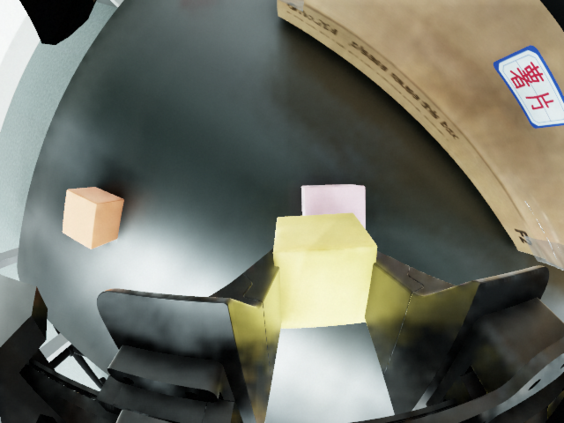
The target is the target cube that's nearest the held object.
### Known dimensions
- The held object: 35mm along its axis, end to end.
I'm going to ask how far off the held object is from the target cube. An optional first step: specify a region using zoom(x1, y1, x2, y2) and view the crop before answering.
zoom(210, 150, 370, 310)
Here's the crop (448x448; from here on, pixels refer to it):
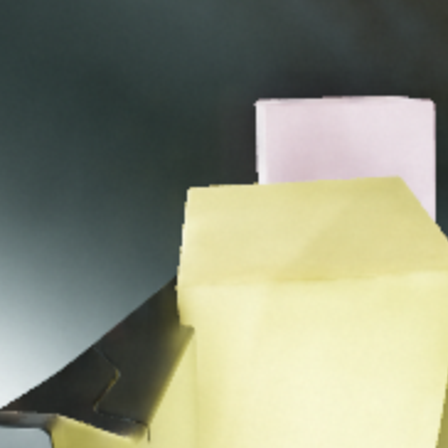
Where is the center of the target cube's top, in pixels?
(353, 189)
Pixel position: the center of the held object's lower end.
(298, 275)
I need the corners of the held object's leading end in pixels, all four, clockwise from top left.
(187, 186), (401, 173), (393, 352), (202, 365)
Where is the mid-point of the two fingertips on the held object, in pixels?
(294, 296)
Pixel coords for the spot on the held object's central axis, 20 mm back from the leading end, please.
(311, 337)
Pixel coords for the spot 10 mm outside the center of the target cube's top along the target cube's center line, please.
(363, 197)
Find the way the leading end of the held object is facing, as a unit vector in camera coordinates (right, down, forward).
[0.03, -0.31, 0.95]
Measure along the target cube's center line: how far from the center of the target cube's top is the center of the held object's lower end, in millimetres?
Can't tell exactly from nearly end-on: about 20 to 36 mm. A look from the side would settle it.
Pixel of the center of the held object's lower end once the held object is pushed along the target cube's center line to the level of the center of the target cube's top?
(286, 245)
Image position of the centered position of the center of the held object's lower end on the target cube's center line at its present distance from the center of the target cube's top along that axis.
(378, 209)
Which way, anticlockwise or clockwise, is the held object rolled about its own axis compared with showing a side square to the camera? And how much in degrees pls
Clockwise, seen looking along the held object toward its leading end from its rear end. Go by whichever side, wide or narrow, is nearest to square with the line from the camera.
10.2° clockwise
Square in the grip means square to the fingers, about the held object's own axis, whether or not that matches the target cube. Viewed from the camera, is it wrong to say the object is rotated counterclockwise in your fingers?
No
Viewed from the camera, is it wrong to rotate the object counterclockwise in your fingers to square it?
Yes
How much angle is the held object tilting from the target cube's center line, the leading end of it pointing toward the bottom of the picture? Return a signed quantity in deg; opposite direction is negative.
-10.9
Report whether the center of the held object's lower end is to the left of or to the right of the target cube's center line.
left
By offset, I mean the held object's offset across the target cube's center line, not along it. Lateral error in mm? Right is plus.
-13 mm
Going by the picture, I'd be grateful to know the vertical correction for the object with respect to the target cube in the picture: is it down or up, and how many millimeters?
Up, 11 mm
